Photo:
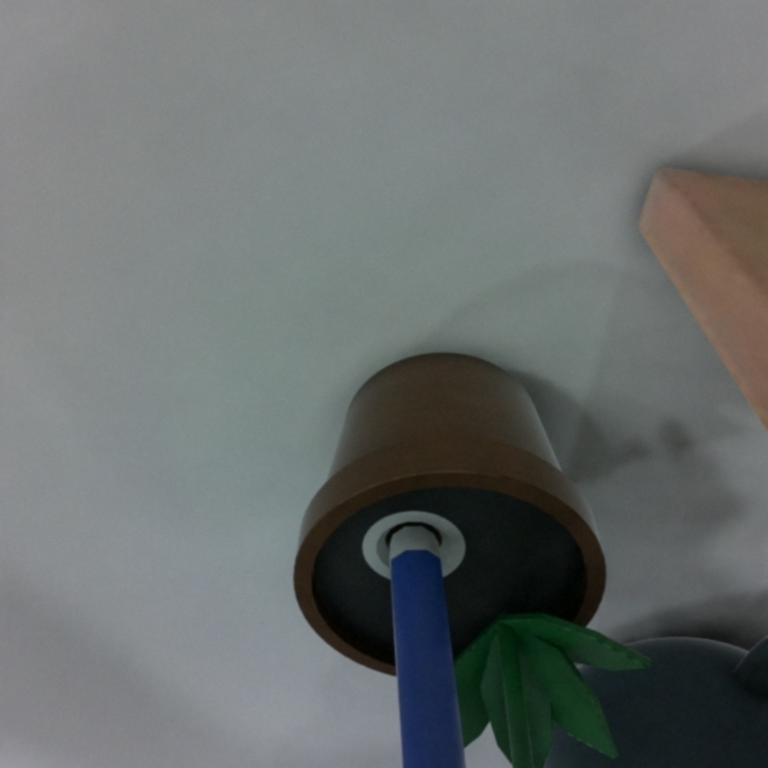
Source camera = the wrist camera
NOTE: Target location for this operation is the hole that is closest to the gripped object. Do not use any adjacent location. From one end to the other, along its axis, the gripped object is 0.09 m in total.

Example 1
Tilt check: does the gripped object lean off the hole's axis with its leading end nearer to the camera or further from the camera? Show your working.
If it were straight, the gripped object would be seen about 46° from end-on
It's seen about 50° from end-on
Its tail end leans 50 - 46 = 4° further from the camera, so its leading end points nearer to the camera
=> Nearer
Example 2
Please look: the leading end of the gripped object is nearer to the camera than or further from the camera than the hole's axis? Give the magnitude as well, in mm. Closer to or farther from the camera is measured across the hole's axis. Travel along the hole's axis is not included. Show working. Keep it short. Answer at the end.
Leading end at (412, 539), hole at (413, 548)
Gap along the axis ≈ 1.4 mm
Pushed straight in, it lands at (412, 534)
Its miss has a component of 14.5 px nearer to the camera
Scale that way ≈ 3.33 px/mm
Offset = 14.5 / 3.33 = 4.4 mm
=> Nearer, 4.4 mm
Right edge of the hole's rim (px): (449, 548)
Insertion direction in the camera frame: [0.03, -0.57, 0.82]
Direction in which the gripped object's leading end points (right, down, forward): [-0.04, -0.62, 0.78]
